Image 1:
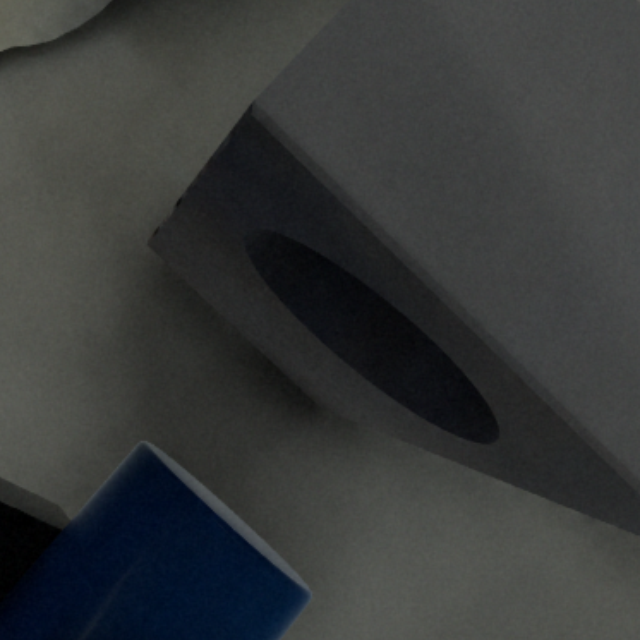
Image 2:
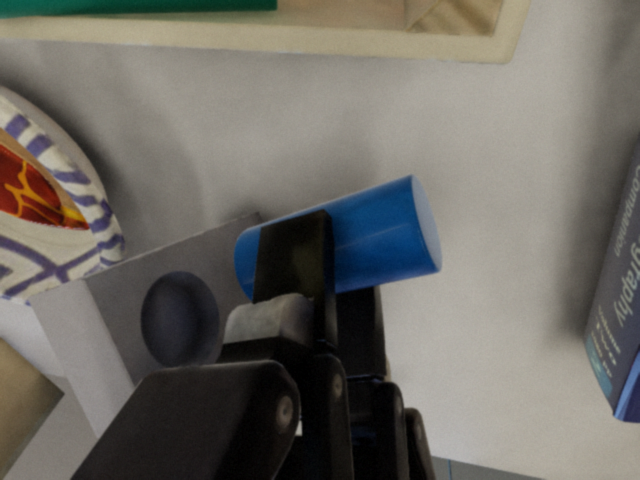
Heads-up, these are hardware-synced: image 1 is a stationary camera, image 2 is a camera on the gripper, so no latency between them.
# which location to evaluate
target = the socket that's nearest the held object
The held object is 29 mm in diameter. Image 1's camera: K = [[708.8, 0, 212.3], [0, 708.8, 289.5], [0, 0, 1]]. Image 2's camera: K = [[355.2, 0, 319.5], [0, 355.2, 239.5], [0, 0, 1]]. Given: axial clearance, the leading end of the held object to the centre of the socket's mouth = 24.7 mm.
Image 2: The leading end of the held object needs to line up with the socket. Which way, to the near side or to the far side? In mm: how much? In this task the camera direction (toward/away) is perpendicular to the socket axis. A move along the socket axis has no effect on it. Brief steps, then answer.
Image 2: leading end at (260,267), socket at (184,319)
Image 1: leading end at (226,513), socket at (360,337)
Let g be the gap along the axis, d the offset away from image 2's camera, and s the offset downward in image 2
s ≈ -11.5 mm
In image 2 it looks 27.5 mm out along the axis: 0.68 g + 0.74 d + 0.05 s = 27.5
In image 1 it looks 28.4 mm out along the axis: 0.97 g + 0.19 d - 0.12 s = 28.4
Solving: g = 24.9 mm, d = 15.1 mm
Final answer: Near side, 15.1 mm
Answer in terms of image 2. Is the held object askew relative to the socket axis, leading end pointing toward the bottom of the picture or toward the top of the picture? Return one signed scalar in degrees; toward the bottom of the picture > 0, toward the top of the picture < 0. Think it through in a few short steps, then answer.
Leading end at (260,267)
50 mm back along its center line: (394,231)
If it were straight, that would be at (395,232)
The difference has a component of 1.0 px toward the top of the picture
At about 3.36 px/mm, that's 1.0 / 3.36 = 0.3 mm
Its tail end leans asin(0.3 / 50) = 0° that way
Final answer: 0
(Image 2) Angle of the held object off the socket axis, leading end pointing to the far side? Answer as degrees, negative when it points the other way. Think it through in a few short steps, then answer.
If it were straight, the held object would be seen about 55° from end-on
It's seen about 54° from end-on
Its tail end leans 55 - 54 = 1° to the near side, so its leading end points to the far side
Final answer: 1
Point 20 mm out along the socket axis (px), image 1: (238,479)
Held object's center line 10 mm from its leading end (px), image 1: (175,575)
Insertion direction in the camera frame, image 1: [0.67, -0.73, 0.14]
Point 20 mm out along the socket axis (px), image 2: (229,309)
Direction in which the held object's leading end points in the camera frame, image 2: [-0.86, 0.25, 0.44]
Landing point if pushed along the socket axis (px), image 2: (209,280)
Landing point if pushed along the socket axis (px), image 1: (349,370)
